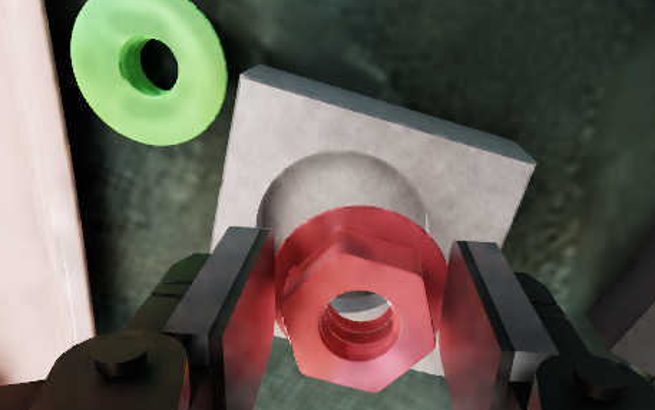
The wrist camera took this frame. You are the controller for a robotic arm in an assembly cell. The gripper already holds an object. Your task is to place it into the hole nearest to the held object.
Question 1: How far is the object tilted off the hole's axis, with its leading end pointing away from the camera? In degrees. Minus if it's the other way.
1
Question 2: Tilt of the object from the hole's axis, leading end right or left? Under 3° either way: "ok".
ok
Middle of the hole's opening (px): (342, 237)
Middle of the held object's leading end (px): (359, 292)
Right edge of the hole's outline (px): (427, 246)
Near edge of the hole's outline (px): (350, 150)
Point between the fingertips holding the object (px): (359, 302)
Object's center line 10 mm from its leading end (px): (359, 318)
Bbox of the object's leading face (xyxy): [269, 204, 450, 368]
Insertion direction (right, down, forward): [0.00, -0.44, 0.90]
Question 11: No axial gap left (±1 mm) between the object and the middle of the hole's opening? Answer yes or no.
No
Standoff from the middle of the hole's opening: 28.0 mm
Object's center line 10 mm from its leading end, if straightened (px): (358, 318)
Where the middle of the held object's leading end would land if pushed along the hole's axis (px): (362, 237)
